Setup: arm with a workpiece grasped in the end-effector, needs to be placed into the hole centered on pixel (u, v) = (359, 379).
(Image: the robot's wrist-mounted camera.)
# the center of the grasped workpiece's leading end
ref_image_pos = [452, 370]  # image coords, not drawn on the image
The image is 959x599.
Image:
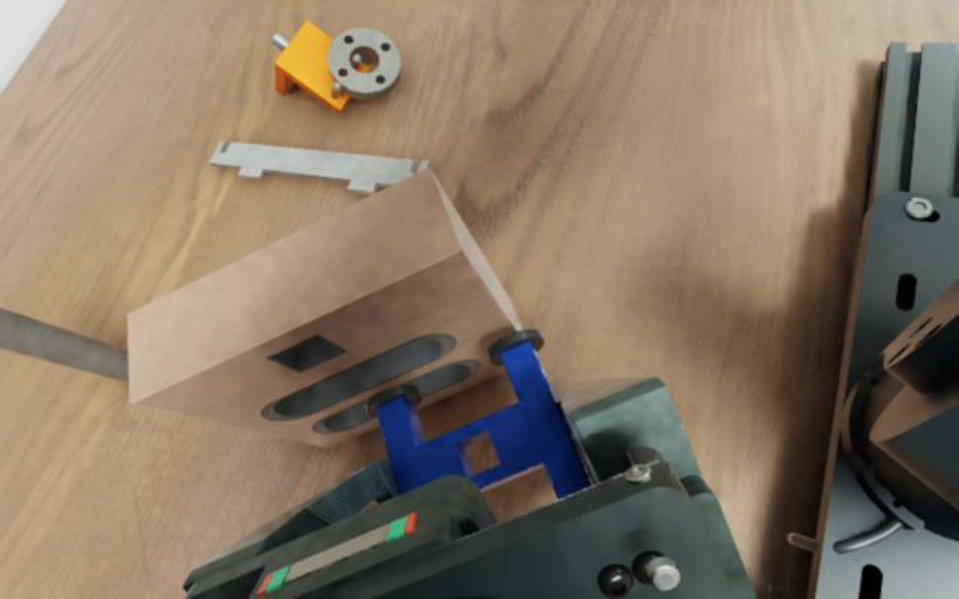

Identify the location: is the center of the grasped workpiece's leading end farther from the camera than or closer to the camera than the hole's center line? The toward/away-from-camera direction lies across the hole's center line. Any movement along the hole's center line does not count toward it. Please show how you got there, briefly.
Leading end at [452, 370], hole at [359, 379]
Gap along the axis ≈ 15.7 mm
Pushed straight in, it lands at [440, 335]
Its miss has a component of 19.3 px closer to the camera
Scale that way ≈ 0.97 px/mm
Offset = 19.3 / 0.97 = 19.9 mm
Answer: closer
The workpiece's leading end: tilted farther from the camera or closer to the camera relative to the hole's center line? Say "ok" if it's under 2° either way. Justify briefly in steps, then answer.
If it were straight, the workpiece would be seen about 70° from end-on
It's seen about 71° from end-on
Its rear end leans 71 - 70 = 1° farther from the camera, so its leading end points closer to the camera
Answer: ok
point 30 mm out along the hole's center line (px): [375, 448]
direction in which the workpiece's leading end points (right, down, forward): [-0.33, -0.84, 0.43]
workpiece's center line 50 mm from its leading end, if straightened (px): [495, 500]
